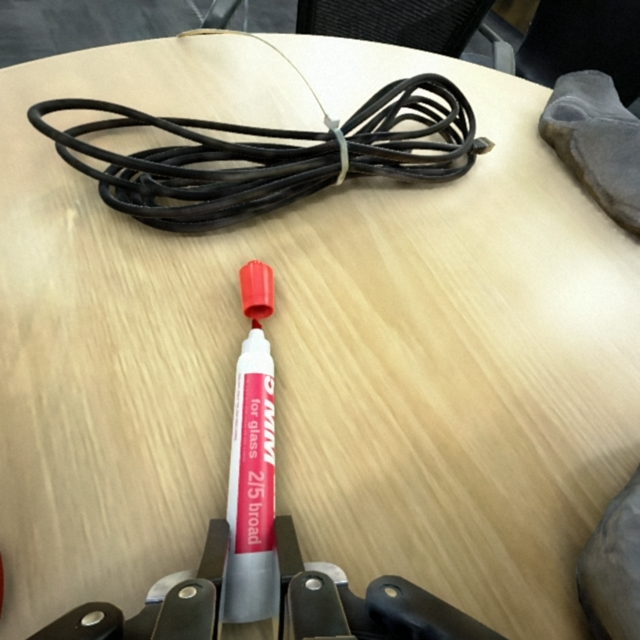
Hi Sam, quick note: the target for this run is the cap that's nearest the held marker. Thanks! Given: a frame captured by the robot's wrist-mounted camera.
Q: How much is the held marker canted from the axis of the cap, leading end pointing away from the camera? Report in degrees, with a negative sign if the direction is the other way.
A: 2.0

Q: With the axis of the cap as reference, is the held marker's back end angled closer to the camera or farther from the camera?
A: closer

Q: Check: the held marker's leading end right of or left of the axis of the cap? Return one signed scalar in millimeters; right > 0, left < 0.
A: -1.8

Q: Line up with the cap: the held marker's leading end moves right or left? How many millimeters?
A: right, 1.8 mm

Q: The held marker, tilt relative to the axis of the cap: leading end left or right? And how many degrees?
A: right, 4.6°

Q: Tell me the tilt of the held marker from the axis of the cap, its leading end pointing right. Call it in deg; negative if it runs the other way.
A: 4.6
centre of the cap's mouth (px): (258,311)
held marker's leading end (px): (255,320)
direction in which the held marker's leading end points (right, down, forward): [-0.07, -0.85, 0.52]
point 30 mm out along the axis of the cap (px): (262,369)
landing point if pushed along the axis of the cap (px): (255,314)
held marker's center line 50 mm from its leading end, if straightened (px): (262,423)
